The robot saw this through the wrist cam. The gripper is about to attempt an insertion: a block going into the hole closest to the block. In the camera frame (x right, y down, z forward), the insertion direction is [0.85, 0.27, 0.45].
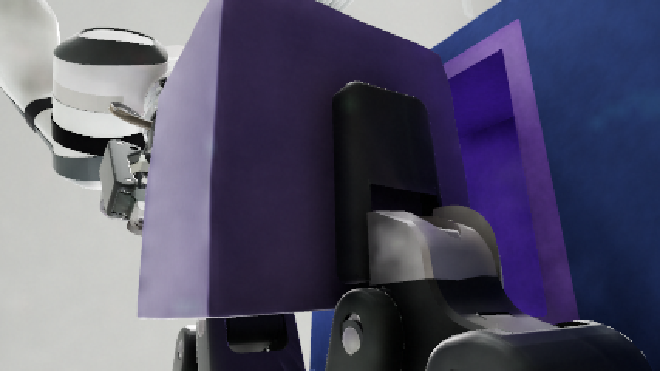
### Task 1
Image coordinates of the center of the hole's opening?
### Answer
(421, 196)
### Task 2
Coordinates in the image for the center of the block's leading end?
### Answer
(383, 190)
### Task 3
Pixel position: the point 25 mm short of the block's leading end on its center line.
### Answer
(311, 182)
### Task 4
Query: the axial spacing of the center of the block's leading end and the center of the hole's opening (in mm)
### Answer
5.1
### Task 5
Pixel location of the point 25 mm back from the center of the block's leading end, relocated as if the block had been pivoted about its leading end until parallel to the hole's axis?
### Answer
(312, 171)
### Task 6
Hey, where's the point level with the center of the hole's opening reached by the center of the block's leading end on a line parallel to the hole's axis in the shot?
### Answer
(396, 194)
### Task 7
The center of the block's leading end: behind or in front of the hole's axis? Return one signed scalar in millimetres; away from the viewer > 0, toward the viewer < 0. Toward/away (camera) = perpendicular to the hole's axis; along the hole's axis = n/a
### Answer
10.4
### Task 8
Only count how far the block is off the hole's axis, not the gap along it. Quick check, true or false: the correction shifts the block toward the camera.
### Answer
True
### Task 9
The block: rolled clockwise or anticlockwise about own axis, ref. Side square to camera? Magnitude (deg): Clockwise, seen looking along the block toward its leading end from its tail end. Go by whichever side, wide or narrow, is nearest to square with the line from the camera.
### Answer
19° anticlockwise
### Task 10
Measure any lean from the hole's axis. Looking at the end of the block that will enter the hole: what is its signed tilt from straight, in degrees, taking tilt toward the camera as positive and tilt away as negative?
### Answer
-3°
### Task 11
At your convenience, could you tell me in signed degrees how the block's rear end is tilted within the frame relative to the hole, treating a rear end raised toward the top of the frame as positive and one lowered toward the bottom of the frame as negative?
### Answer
-6°
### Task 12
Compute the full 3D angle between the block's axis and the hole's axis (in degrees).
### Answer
7
